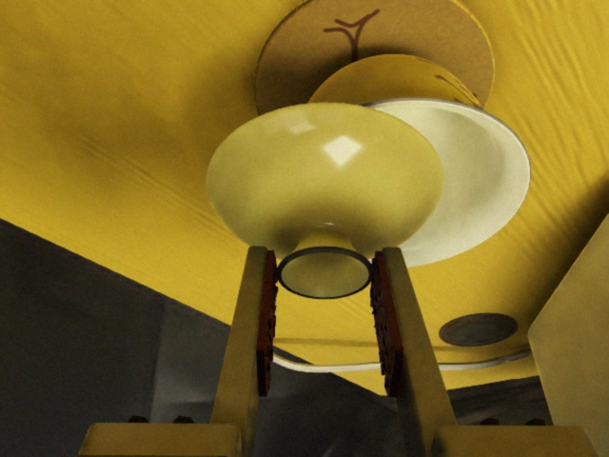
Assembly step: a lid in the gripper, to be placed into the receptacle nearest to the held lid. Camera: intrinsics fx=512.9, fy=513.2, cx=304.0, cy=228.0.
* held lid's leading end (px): [324, 192]
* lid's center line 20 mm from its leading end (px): [324, 244]
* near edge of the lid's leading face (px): [309, 101]
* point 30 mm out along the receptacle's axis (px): [402, 275]
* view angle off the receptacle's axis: 51 deg
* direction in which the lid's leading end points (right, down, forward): [0.01, -0.81, 0.59]
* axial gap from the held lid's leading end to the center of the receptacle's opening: 0.0073 m
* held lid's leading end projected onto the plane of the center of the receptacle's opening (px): [323, 175]
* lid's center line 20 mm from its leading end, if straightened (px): [325, 244]
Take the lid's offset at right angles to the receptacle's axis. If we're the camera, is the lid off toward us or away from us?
toward us
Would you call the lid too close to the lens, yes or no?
Yes
